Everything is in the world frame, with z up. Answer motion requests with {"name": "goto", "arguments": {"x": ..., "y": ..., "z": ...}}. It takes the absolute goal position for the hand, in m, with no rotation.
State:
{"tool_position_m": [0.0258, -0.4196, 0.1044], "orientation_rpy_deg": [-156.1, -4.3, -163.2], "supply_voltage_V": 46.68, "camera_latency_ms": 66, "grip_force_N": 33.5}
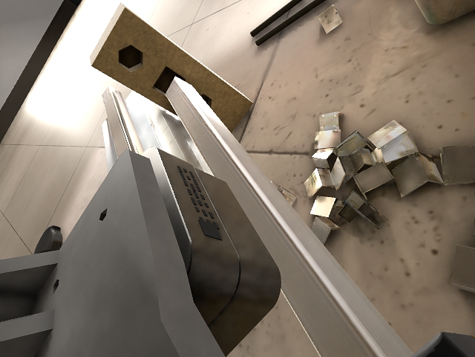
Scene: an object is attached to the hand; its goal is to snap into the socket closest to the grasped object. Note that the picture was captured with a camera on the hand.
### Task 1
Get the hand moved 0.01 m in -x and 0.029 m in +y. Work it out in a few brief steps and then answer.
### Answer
Now at [0.0258, -0.4196, 0.1044]
Move by [-0.0100, 0.0290, 0.0000]
x: 0.0258 - 0.0100 = 0.0158
y: -0.4196 + 0.0290 = -0.3906
z: 0.1044 + 0.0000 = 0.1044
Final answer: {"name": "goto", "arguments": {"x": 0.0158, "y": -0.3906, "z": 0.1044}}
